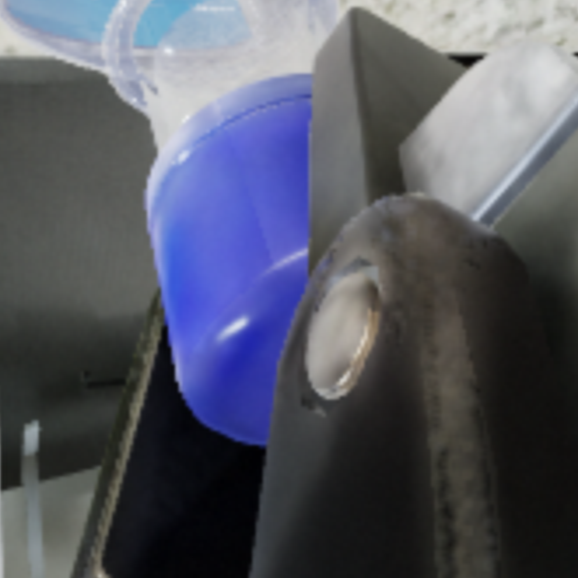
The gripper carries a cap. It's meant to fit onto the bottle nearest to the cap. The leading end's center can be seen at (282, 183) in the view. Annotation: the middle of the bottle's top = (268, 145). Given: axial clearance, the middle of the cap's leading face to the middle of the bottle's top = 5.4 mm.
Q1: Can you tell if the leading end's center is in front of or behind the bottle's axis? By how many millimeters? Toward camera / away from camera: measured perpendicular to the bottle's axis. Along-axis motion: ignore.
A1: 0 mm

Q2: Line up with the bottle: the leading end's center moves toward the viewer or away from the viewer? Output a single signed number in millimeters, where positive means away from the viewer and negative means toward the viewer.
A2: 0

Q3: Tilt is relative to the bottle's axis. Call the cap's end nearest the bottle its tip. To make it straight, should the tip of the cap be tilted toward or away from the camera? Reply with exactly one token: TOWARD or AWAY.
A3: TOWARD

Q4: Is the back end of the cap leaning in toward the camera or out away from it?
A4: toward

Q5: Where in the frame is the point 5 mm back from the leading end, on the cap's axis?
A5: (294, 214)

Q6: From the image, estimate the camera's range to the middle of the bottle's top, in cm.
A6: 7.9 cm

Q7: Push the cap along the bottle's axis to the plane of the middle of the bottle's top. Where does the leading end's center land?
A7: (268, 148)

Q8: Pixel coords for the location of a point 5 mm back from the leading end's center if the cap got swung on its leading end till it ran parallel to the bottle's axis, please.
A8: (296, 219)

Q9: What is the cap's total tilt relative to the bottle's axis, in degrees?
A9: 10°
